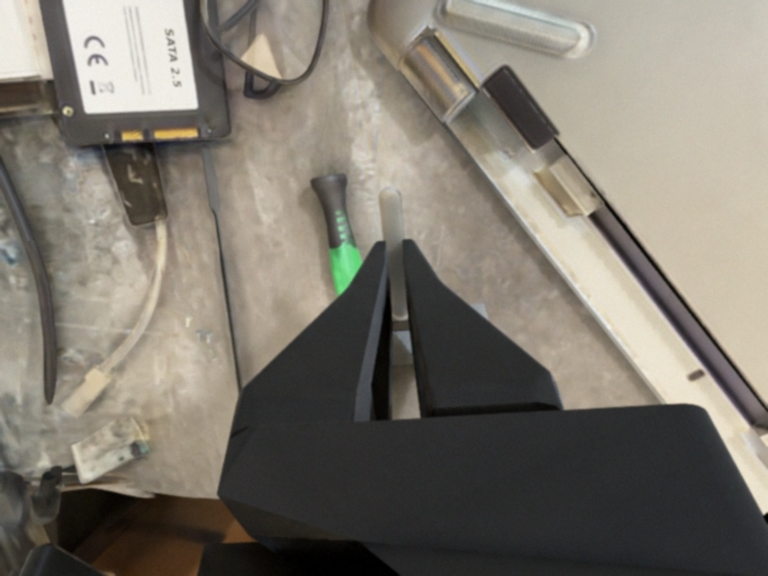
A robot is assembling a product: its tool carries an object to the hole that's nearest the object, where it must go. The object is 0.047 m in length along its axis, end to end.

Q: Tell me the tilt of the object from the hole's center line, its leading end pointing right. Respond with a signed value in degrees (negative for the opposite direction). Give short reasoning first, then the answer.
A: Leading end at [401, 320]
30 mm back along its center line: [394, 241]
If it were straight, that would be at [392, 241]
The difference has a component of 1.8 px right
At about 3.41 px/mm, that's 1.8 / 3.41 = 0.5 mm
Its tail end leans asin(0.5 / 30) = 1° that way, so its leading end points left
Final answer: -1

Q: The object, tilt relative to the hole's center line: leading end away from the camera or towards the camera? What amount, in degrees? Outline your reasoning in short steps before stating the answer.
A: If it were straight, the object would be seen about 51° from end-on
It's seen about 51° from end-on
Its tail end leans 51 - 51 = 0°
Final answer: 0°
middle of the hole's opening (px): [402, 325]
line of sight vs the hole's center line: 51°
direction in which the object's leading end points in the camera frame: [0.09, 0.81, 0.58]
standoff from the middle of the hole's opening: 4.1 mm
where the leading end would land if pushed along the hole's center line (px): [402, 329]
